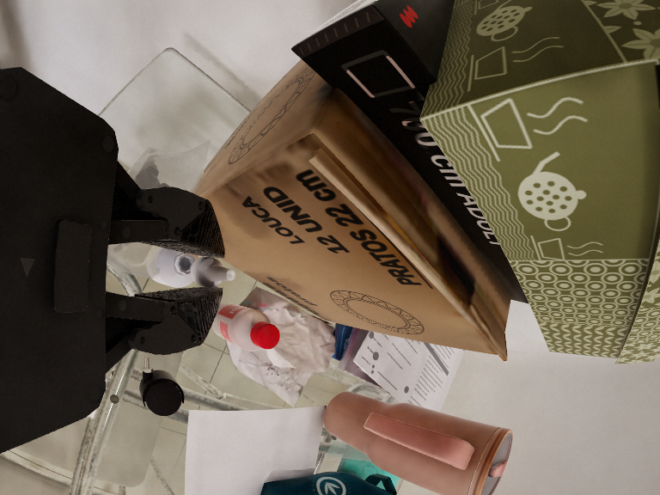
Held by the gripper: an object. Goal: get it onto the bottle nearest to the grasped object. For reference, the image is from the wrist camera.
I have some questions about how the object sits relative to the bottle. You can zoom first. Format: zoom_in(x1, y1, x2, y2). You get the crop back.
zoom_in(130, 240, 230, 340)
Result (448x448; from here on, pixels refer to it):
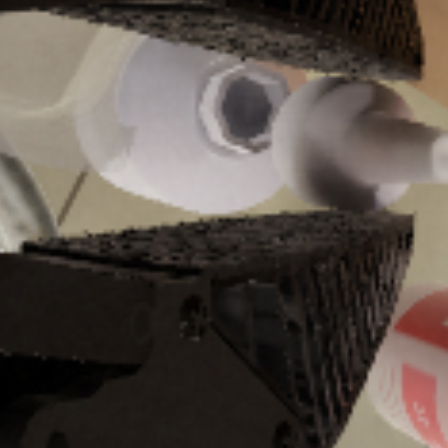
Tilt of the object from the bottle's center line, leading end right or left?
Left
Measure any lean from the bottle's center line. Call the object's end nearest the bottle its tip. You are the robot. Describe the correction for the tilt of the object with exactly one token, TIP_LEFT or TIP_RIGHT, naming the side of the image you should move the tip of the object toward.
TIP_RIGHT
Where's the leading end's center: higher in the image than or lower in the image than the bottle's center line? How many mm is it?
Lower, 5 mm
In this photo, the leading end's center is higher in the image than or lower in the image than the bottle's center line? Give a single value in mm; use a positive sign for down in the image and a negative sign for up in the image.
5
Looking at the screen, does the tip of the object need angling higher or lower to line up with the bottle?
Lower
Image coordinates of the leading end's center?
(329, 142)
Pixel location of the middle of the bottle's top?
(254, 108)
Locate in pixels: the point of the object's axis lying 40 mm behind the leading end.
(445, 156)
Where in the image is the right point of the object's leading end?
(387, 143)
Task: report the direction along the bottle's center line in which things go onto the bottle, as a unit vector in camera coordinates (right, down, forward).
[-0.65, 0.06, 0.76]
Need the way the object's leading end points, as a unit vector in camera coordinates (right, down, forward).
[-0.71, 0.02, 0.71]
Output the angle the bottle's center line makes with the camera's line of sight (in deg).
13 degrees
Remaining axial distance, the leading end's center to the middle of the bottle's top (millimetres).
Can't tell exactly from nearly end-on: about 8 to 32 mm. A look from the side would settle it.
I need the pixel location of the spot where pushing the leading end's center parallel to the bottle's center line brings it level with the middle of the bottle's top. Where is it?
(286, 140)
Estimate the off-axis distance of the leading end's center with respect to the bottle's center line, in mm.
8 mm
